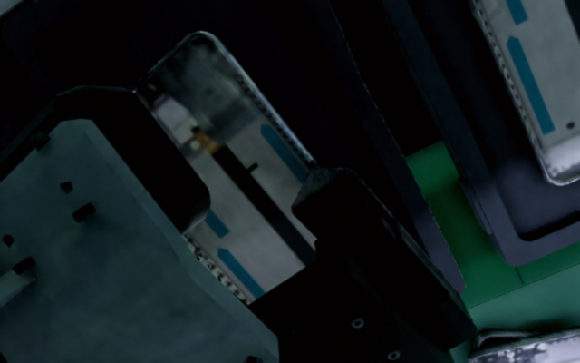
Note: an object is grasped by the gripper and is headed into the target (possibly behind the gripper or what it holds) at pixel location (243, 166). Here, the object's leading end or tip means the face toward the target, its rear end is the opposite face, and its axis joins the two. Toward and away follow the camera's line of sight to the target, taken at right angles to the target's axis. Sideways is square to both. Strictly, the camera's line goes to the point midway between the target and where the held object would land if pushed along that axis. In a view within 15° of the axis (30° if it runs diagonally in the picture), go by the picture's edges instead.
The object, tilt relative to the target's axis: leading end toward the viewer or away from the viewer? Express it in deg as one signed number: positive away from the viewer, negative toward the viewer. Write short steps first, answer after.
Leading end at (263, 218)
10 mm back along its center line: (259, 227)
If it were straight, that would be at (260, 226)
The difference has a component of 1.2 px away from the viewer
At about 2.02 px/mm, that's 1.2 / 2.02 = 0.6 mm
Its rear end leans asin(0.6 / 10) = 3° that way, so its leading end points toward the viewer
Answer: -3

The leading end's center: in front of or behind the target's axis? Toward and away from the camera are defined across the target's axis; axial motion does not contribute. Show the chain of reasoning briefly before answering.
Leading end at (263, 218), target at (243, 166)
Gap along the axis ≈ 38.7 mm
Pushed straight in, it lands at (272, 194)
Its miss has a component of 12.1 px away from the viewer
Scale that way ≈ 1.7 px/mm
Offset = 12.1 / 1.7 = 7.1 mm
Answer: Behind

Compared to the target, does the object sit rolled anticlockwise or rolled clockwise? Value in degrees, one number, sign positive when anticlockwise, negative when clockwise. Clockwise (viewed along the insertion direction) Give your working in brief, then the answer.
Across its leading end, its midline runs from (144, 79) to (365, 338)
Matched to the target, that would run from (169, 60) to (341, 349)
So it's rolled about 10° anticlockwise
Answer: +10
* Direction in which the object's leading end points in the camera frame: [0.10, -0.32, 0.94]
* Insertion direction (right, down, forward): [0.07, -0.27, 0.96]
